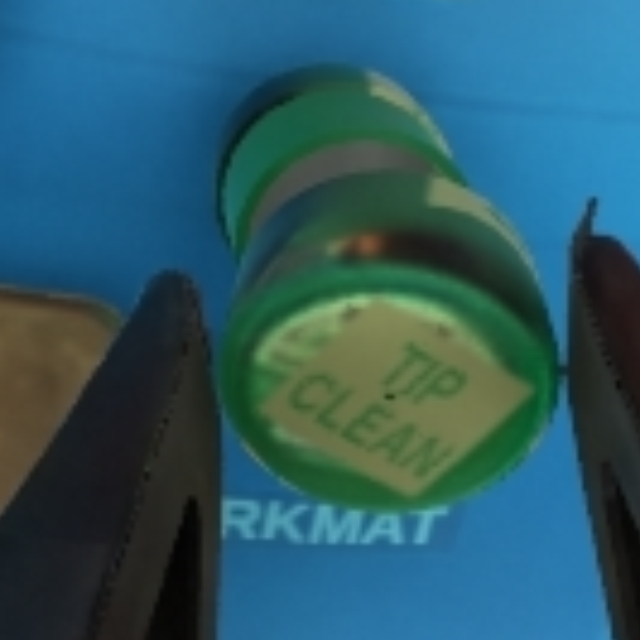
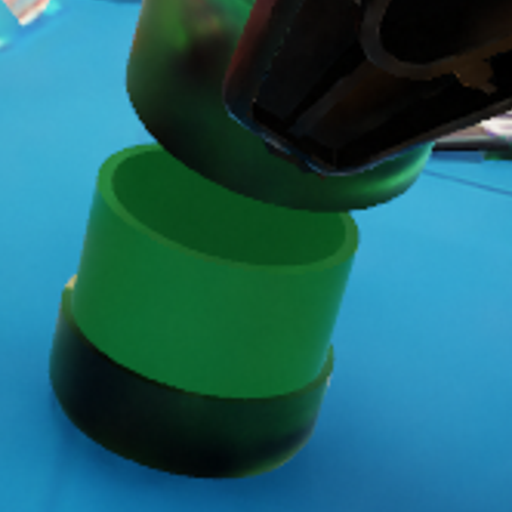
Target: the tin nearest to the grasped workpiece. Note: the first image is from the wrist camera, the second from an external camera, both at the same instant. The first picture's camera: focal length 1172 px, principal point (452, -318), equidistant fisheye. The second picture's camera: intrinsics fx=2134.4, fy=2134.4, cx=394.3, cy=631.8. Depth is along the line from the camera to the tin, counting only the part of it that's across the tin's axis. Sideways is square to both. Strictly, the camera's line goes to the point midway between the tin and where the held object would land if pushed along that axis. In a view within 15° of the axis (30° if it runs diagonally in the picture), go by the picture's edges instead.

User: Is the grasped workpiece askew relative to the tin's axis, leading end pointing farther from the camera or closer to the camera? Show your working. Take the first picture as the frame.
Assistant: Leading end at (387, 306)
10 mm back along its center line: (389, 355)
If it were straight, that would be at (411, 354)
The difference has a component of 6.6 px closer to the camera
At about 9.04 px/mm, that's 6.6 / 9.04 = 0.7 mm
Its rear end leans asin(0.7 / 10) = 4° that way, so its leading end points farther from the camera
So: farther

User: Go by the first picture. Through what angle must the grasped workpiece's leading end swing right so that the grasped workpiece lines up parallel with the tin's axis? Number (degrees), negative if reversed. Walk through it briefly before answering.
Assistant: Leading end at (387, 306)
10 mm back along its center line: (389, 355)
If it were straight, that would be at (411, 354)
The difference has a component of 20.6 px left
At about 11.04 px/mm, that's 20.6 / 11.04 = 1.9 mm
Its rear end leans asin(1.9 / 10) = 11° that way, so its leading end points right
So: -11

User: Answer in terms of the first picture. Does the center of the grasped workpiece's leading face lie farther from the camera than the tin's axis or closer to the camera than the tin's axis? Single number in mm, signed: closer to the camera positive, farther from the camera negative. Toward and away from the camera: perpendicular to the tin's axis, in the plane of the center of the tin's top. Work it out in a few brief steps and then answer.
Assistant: The first picture: leading end at (387, 306), tin at (359, 242)
The second picture: leading end at (278, 110), tin at (230, 205)
Let g be the gap along the axis, d the offset away from the first picture's camera, and s the offset to the right in the first picture
s ≈ -0.2 mm
In the first picture it looks 7.0 mm out along the axis: 0.45 g + 0.89 d = 7.0
In the second picture it looks 9.8 mm out along the axis: 0.91 g + 0.24 d + 0.35 s = 9.8
Solving: g = 10.1 mm, d = 2.7 mm
So: -2.7
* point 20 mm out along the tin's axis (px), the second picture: (278, 11)
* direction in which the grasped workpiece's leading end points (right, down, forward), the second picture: [-0.30, 0.64, 0.71]
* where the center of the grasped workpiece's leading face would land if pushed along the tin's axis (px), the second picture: (254, 205)
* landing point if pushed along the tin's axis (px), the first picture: (367, 263)

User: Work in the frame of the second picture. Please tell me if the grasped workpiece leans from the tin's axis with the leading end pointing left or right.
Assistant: left

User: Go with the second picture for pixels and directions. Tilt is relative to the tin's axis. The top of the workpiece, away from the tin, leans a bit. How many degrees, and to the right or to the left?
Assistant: 3° to the right
